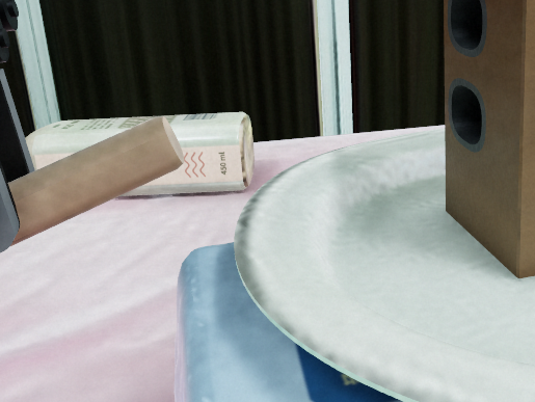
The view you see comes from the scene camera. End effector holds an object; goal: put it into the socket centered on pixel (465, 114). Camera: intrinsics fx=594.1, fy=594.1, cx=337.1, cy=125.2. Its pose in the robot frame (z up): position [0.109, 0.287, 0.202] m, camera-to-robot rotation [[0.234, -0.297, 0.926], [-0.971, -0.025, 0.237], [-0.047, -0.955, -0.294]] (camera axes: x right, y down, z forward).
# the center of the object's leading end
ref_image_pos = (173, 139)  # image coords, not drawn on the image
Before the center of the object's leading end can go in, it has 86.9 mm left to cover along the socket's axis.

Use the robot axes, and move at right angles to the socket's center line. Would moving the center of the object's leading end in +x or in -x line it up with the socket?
+x
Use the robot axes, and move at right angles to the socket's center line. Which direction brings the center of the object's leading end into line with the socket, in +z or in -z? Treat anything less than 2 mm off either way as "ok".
-z
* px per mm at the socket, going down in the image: 3.2
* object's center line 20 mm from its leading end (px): (100, 172)
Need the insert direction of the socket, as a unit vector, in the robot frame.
[0.45, -0.89, 0.00]
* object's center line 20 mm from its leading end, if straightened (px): (92, 148)
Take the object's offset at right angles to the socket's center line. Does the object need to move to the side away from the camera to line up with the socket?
Yes
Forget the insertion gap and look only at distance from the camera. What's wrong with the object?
Too close to the camera.
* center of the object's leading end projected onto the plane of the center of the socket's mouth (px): (480, 104)
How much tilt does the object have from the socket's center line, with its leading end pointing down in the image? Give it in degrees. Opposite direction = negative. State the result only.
-18
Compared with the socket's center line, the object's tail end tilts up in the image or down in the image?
down
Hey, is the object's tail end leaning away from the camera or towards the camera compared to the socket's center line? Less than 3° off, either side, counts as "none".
away
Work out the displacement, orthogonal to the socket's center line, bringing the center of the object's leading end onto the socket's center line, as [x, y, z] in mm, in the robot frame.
[8.7, 4.4, -5.7]
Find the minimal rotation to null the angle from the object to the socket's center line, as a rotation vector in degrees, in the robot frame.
[17, 9, -2]
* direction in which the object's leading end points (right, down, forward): [0.90, -0.42, 0.13]
